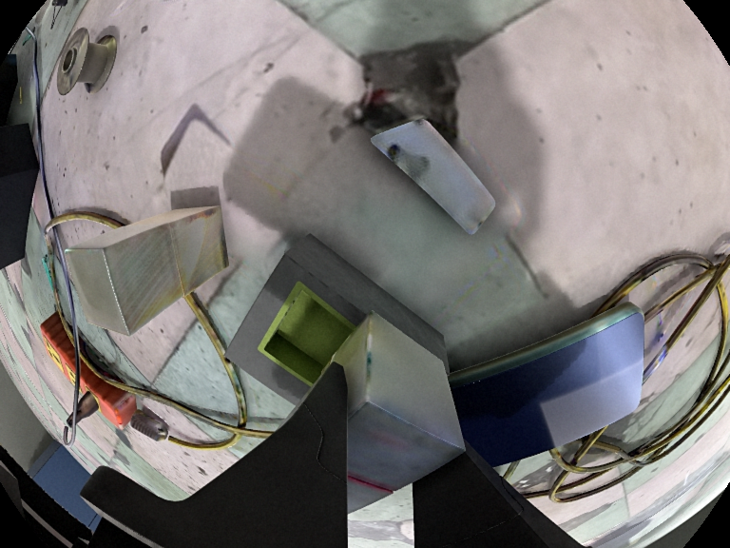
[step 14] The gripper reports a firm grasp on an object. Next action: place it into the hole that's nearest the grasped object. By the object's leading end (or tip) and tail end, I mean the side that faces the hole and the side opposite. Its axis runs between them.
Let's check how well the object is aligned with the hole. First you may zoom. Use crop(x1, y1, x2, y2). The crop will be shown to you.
crop(200, 158, 590, 548)
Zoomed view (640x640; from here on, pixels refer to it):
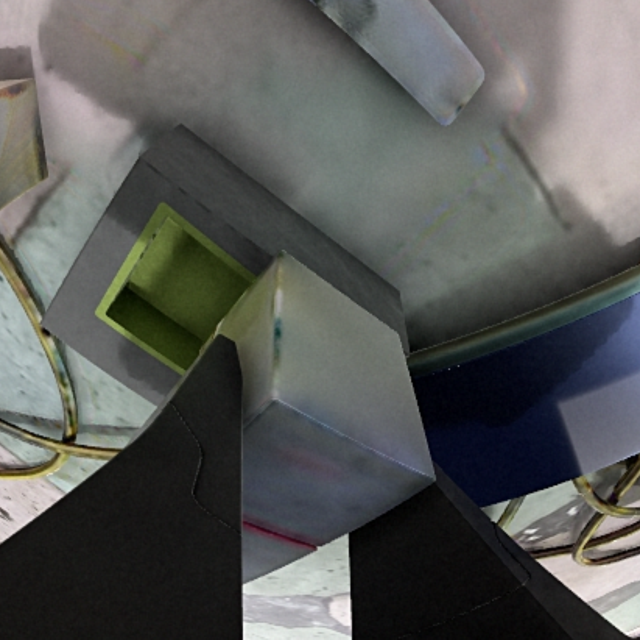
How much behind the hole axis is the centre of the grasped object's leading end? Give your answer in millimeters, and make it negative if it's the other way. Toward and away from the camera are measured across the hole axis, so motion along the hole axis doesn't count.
-8
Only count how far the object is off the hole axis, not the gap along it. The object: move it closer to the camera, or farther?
Farther
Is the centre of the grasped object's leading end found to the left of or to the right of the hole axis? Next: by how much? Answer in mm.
Right, 26 mm
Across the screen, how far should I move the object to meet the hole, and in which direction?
26 mm to the left
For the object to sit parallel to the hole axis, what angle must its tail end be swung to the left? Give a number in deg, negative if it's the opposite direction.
5
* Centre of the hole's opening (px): [196, 316]
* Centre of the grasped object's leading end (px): [300, 339]
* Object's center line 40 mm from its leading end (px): [301, 481]
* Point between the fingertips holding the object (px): [305, 392]
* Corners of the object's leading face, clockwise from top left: [281, 247], [407, 331], [315, 408], [195, 341]
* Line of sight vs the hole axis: 41°
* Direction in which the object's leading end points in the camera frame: [0.04, -0.38, 0.92]
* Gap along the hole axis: 7 mm
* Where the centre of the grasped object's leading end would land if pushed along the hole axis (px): [302, 320]
